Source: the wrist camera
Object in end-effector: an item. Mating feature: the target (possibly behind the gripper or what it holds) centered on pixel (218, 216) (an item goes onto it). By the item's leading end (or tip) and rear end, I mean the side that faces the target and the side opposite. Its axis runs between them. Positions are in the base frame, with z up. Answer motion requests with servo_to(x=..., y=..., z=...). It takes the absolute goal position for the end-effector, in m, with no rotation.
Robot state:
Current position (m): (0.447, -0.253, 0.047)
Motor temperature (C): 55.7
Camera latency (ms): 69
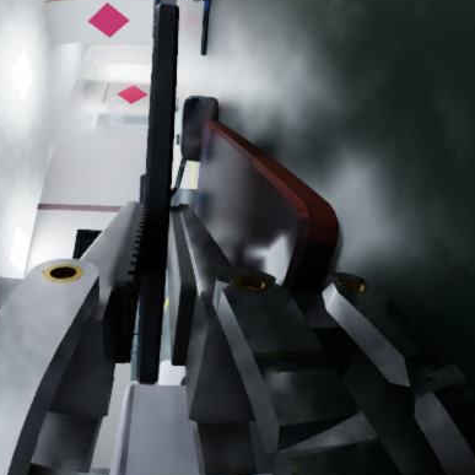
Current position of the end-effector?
(0.447, -0.253, 0.047)
